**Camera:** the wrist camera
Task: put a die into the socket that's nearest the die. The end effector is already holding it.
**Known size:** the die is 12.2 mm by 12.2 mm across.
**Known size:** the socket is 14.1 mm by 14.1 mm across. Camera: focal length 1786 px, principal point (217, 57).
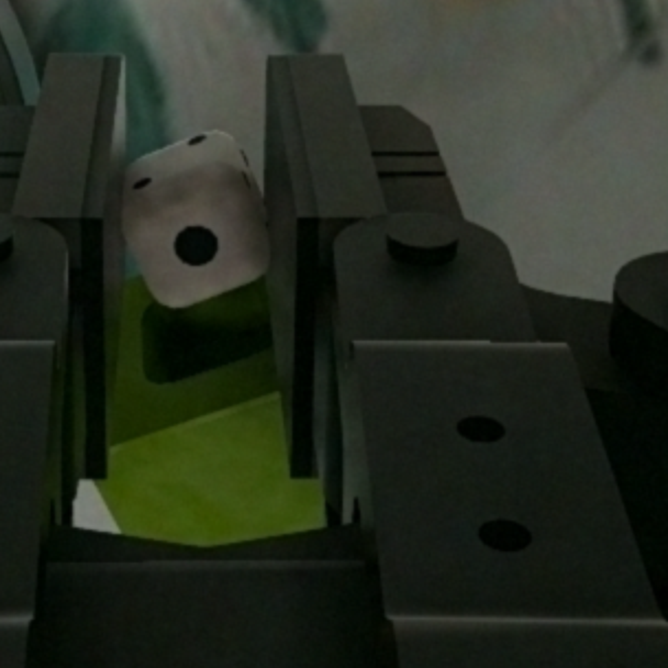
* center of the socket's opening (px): (210, 322)
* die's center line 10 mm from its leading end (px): (179, 182)
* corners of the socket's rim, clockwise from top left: (140, 302), (272, 257), (286, 344), (143, 392)
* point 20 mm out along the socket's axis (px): (132, 157)
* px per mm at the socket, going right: 10.4
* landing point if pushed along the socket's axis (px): (245, 325)
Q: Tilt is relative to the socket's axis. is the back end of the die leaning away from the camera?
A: yes
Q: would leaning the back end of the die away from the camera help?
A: no
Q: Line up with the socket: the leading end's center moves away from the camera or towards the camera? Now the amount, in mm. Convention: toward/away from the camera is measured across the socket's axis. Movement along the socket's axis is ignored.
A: away, 2.8 mm
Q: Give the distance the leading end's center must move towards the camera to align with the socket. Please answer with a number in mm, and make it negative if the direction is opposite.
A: -2.8
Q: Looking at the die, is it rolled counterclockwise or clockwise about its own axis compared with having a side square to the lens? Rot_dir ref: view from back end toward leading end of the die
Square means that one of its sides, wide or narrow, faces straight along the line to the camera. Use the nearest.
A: clockwise
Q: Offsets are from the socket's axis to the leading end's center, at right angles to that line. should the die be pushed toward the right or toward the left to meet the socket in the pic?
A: toward the left
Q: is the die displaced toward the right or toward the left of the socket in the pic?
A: toward the right
